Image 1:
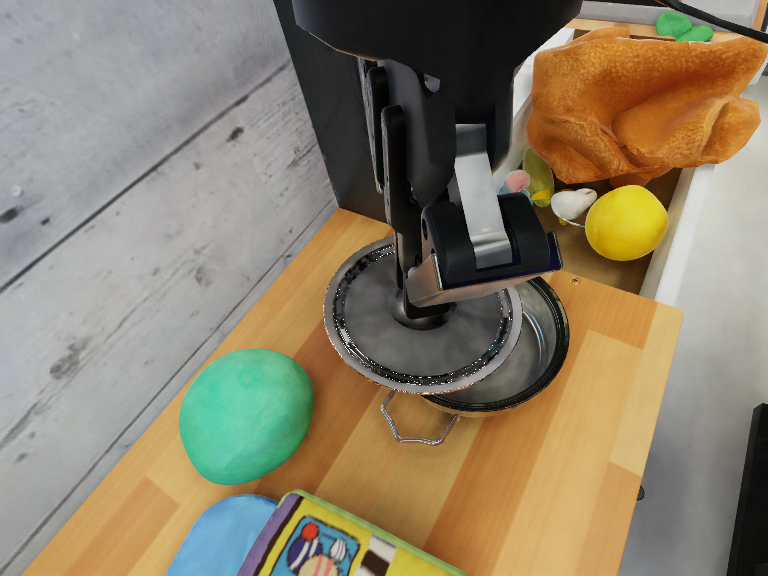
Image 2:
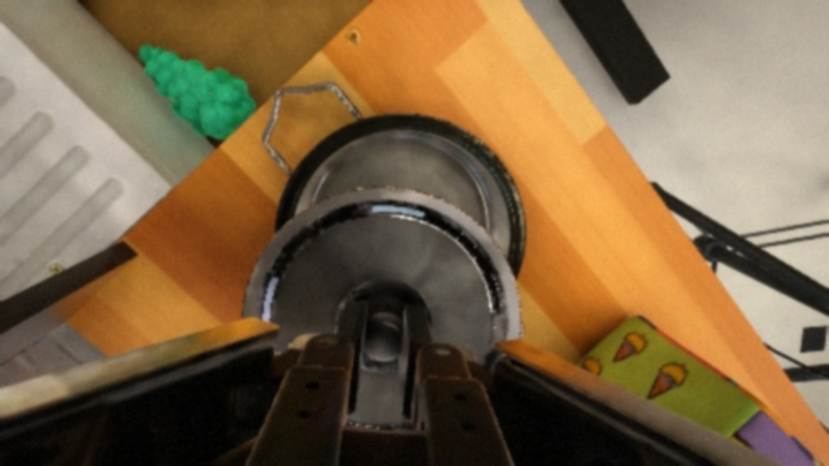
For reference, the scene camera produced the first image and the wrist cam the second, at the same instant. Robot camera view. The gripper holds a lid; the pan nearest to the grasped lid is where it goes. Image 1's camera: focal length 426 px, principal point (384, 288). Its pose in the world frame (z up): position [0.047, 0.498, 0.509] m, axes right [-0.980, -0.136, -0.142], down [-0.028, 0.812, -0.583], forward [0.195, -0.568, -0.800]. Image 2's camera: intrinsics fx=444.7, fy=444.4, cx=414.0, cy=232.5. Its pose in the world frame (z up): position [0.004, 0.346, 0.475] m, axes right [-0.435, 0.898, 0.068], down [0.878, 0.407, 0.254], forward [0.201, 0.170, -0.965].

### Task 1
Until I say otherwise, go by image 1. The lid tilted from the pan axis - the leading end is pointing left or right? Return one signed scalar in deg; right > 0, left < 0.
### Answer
-6
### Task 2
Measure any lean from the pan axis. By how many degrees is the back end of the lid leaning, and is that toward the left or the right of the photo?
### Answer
6°, toward the right.
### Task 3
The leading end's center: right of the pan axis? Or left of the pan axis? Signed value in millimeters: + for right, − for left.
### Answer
-26
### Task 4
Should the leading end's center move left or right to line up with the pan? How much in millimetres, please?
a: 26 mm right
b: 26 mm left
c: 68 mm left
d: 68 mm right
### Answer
a
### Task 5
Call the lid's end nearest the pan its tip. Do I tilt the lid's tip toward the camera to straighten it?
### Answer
No.
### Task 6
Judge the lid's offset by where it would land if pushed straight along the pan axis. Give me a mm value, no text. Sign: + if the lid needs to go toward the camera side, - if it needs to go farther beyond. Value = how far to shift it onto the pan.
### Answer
-1
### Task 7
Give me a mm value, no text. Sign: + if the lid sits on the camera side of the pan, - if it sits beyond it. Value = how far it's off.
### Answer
1
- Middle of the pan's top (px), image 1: (471, 321)
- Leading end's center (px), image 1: (421, 306)
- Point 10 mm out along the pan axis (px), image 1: (472, 312)
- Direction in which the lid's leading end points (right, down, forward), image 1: [0.03, 0.62, 0.78]
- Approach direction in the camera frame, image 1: [0.14, 0.58, 0.80]
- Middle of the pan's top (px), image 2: (402, 243)
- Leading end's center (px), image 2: (384, 322)
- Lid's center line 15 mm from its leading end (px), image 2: (383, 337)
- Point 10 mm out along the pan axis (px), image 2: (403, 250)
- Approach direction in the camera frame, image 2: [-0.07, -0.25, 0.96]
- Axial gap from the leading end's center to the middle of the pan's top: 20 mm
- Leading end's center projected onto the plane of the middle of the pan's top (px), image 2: (384, 301)
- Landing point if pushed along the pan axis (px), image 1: (423, 325)
